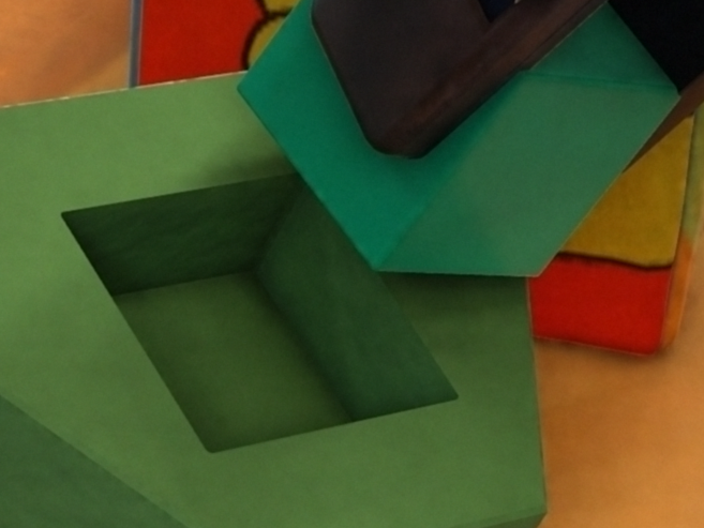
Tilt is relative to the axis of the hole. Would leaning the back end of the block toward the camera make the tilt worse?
No
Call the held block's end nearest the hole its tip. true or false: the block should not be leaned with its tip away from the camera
false
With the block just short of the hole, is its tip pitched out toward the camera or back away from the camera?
Out toward the camera
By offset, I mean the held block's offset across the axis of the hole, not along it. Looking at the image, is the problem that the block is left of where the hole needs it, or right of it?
It's right of it.
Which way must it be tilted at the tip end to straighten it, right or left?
right
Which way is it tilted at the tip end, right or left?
left
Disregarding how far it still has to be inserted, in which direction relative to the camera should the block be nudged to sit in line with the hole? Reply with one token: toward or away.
toward
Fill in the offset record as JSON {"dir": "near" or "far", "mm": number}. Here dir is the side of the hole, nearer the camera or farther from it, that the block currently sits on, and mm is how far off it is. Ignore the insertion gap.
{"dir": "far", "mm": 18.2}
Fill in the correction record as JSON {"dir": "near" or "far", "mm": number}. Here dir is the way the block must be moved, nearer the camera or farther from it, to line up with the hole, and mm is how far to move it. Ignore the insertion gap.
{"dir": "near", "mm": 18.2}
